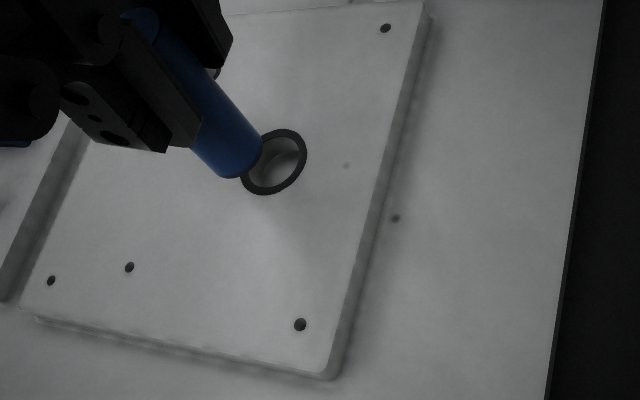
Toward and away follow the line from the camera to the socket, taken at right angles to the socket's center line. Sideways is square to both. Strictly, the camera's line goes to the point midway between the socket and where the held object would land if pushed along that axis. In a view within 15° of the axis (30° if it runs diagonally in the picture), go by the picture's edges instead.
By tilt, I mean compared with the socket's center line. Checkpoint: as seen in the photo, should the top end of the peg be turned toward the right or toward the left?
left

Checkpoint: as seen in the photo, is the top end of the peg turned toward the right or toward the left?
right

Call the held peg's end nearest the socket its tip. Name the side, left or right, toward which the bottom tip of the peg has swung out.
left

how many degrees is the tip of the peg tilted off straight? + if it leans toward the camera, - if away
-3°

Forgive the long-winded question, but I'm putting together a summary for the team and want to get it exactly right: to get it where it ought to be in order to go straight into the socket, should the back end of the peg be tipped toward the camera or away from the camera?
Away

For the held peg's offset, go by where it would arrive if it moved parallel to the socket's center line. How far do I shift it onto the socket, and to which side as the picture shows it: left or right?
5.5 mm to the right

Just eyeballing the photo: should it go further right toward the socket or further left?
It should go further right.

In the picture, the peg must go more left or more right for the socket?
More right
